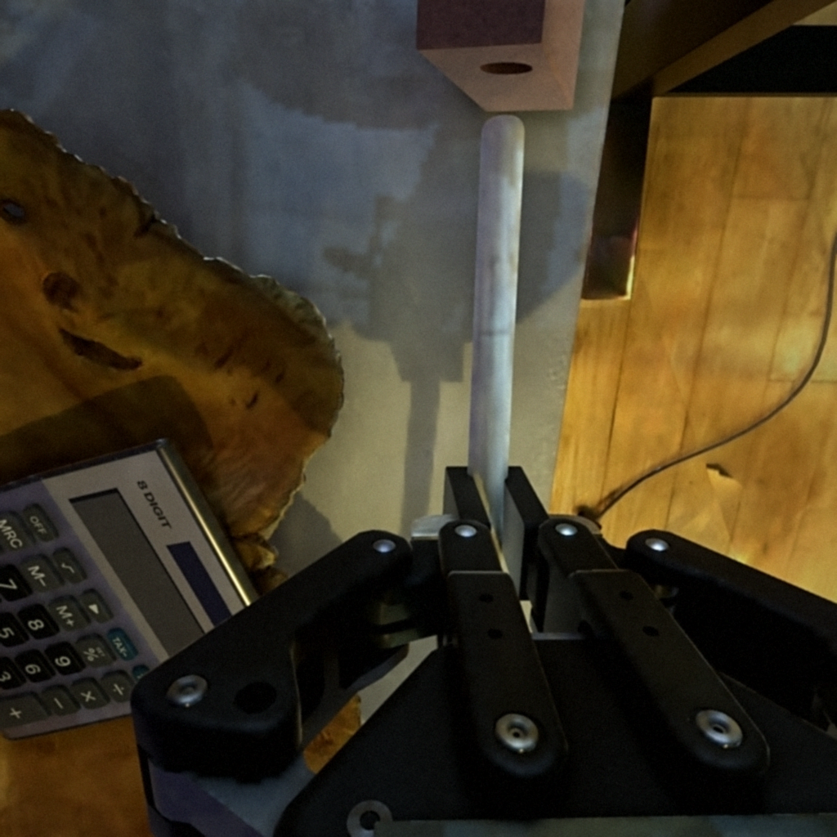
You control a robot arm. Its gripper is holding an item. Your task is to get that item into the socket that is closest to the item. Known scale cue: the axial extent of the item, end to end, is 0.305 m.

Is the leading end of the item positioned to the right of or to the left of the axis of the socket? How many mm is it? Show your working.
Leading end at x=503, y=116, socket at x=506, y=68
Gap along the axis ≈ 10.5 mm
Pushed straight in, it lands at x=507, y=71
Its miss has a component of 1.6 px right
Scale that way ≈ 3.98 px/mm
Offset = 1.6 / 3.98 = 0.4 mm
Answer: Right, 0.4 mm
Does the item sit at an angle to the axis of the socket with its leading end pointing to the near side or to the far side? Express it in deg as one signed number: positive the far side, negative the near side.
9
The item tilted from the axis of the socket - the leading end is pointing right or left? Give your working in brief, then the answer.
Leading end at x=503, y=116
50 mm back along its center line: x=496, y=311
If it were straight, that would be at x=487, y=310
The difference has a component of 8.3 px right
At about 3.58 px/mm, that's 8.3 / 3.58 = 2.3 mm
Its rear end leans asin(2.3 / 50) = 3° that way, so its leading end points left
Answer: Left
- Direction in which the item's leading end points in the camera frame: [0.02, -0.99, -0.15]
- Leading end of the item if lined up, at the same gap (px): x=502, y=115
